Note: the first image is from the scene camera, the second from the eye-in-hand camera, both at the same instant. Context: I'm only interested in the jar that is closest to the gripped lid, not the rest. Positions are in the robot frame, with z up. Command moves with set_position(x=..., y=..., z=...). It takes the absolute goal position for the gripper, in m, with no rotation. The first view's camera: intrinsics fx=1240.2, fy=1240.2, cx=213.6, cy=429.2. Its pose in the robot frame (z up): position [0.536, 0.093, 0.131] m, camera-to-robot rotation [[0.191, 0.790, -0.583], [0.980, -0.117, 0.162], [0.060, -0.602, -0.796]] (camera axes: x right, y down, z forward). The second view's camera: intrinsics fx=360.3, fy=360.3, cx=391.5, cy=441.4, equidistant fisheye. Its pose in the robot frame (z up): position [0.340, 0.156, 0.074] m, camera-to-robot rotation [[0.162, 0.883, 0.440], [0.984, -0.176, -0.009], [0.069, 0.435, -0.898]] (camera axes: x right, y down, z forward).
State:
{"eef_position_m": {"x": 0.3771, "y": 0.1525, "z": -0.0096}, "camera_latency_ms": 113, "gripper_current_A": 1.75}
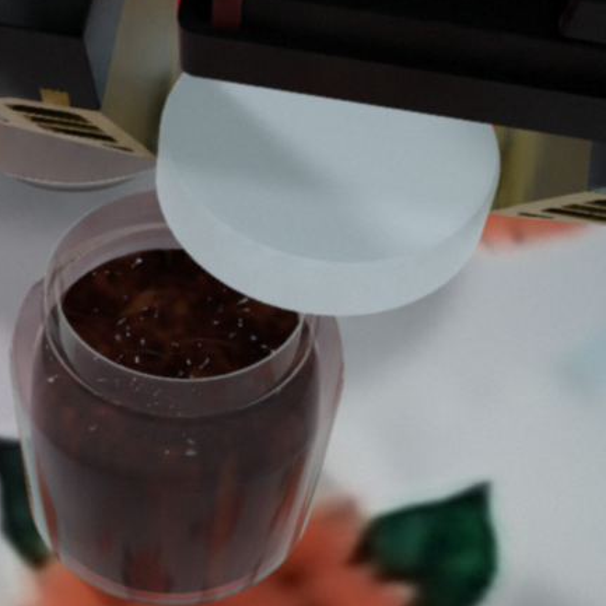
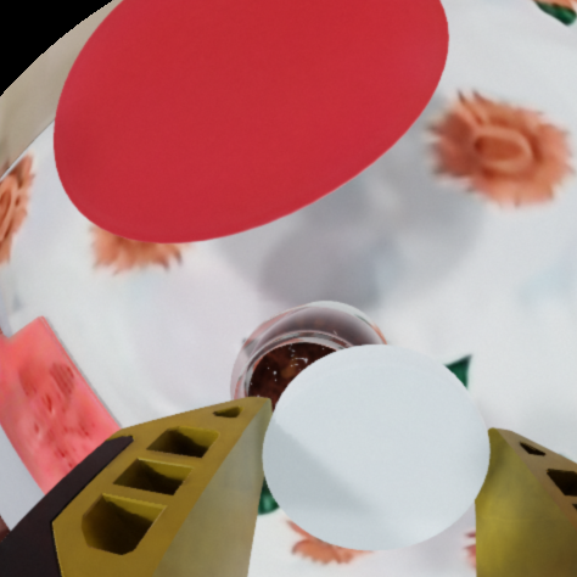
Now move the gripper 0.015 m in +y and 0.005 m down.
set_position(x=0.3771, y=0.1675, z=-0.0146)
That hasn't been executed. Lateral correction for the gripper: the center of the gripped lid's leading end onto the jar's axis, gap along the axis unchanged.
set_position(x=0.3723, y=0.1302, z=-0.0096)
